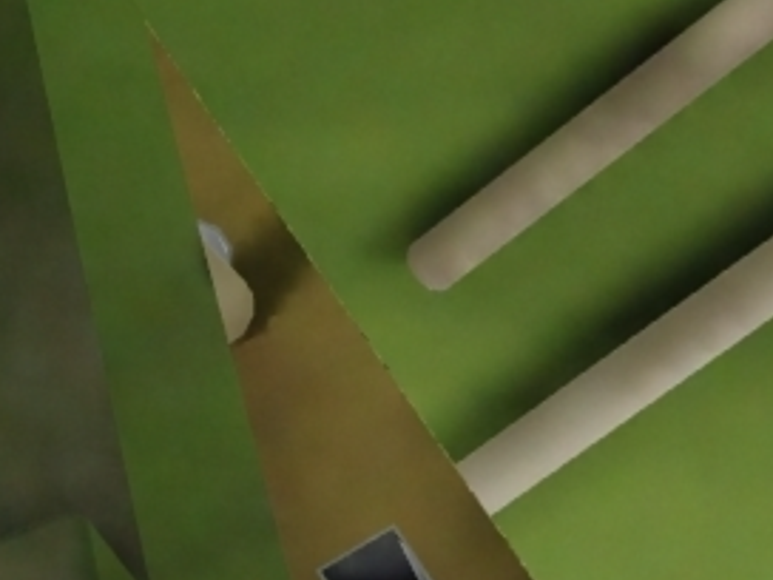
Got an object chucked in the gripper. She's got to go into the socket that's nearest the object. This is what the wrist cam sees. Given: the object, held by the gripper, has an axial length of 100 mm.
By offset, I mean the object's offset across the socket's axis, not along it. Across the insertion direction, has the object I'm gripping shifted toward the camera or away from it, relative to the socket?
It has shifted toward the camera.
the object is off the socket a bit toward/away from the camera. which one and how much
toward, 4.7 mm
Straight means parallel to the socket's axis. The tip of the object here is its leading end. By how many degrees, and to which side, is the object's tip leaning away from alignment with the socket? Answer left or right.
9 degrees, right
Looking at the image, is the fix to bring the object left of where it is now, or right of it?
The fix is to bring it left.
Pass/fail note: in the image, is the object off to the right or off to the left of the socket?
Off to the right
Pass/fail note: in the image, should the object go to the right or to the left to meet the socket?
To the left
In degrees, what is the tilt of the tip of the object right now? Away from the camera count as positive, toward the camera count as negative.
+9°
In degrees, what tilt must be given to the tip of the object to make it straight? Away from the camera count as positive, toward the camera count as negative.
-9°
